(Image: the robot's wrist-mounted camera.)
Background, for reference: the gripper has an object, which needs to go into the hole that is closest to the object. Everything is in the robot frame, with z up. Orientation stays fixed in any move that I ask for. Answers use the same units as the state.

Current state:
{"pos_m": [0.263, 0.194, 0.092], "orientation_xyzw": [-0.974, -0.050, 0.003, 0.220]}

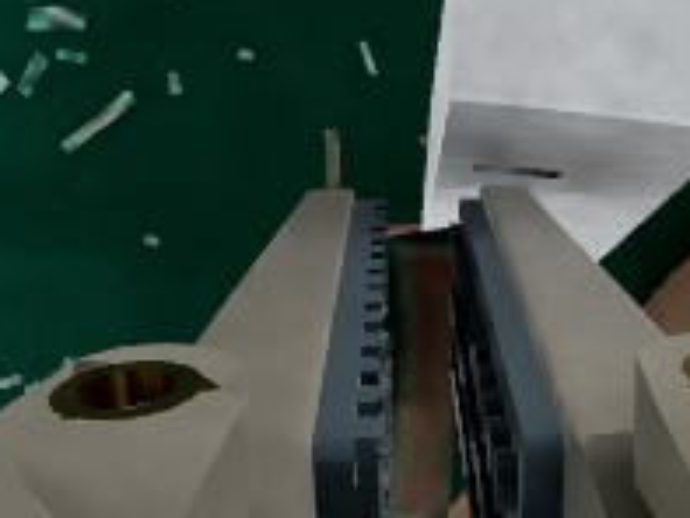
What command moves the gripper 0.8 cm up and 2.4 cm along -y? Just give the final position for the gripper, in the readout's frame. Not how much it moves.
[0.263, 0.170, 0.100]
